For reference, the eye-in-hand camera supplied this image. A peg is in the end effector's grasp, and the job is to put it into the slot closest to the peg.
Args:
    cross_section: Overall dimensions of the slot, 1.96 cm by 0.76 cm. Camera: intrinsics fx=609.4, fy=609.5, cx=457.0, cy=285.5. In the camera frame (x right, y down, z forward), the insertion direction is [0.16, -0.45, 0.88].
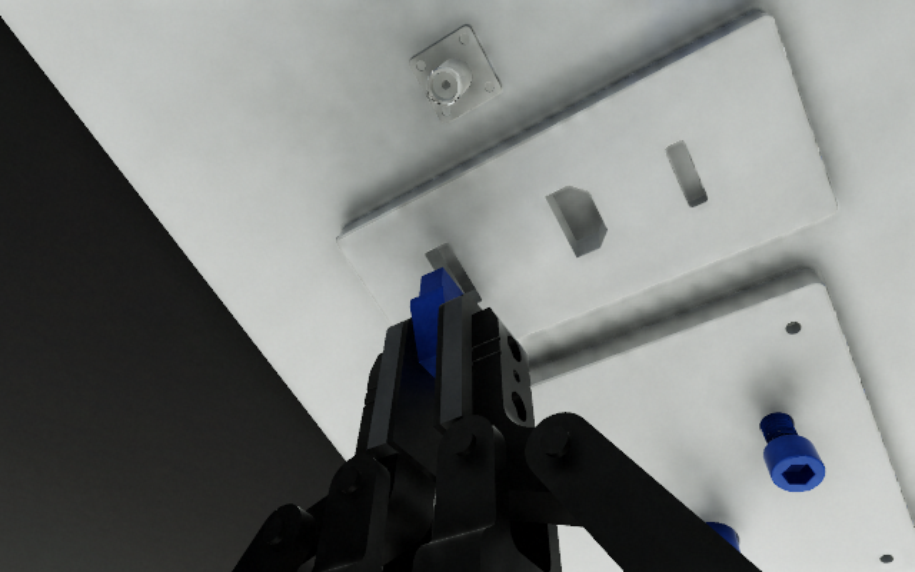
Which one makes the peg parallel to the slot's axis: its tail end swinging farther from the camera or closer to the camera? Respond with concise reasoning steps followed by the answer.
Leading end at (450, 294)
10 mm back along its center line: (448, 320)
If it were straight, that would be at (443, 312)
The difference has a component of 6.6 px farther from the camera
At about 3.32 px/mm, that's 6.6 / 3.32 = 2.0 mm
Its tail end leans asin(2.0 / 10) = 12° that way, so its leading end points closer to the camera
Answer: closer
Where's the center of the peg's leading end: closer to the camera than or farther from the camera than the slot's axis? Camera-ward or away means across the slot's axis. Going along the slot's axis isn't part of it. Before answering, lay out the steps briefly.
Leading end at (450, 294), slot at (453, 277)
Gap along the axis ≈ 4.6 mm
Pushed straight in, it lands at (452, 286)
Its miss has a component of 8.8 px farther from the camera
Scale that way ≈ 3.2 px/mm
Offset = 8.8 / 3.2 = 2.8 mm
Answer: farther
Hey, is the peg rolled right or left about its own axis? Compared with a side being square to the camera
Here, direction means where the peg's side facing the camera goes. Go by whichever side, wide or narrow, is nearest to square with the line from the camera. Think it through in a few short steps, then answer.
Across its leading end, its midline runs from (439, 298) to (460, 289)
Square to the camera, that would run from (437, 293) to (462, 295)
So it's rolled about 33° left
Answer: left
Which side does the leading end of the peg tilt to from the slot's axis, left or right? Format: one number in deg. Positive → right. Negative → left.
-12
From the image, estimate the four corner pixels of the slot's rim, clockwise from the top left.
(423, 253), (447, 242), (482, 300), (459, 310)
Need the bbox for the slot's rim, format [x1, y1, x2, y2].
[423, 242, 482, 310]
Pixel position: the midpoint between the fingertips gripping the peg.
(447, 352)
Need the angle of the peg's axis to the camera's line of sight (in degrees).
43°
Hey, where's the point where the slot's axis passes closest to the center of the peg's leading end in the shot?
(450, 285)
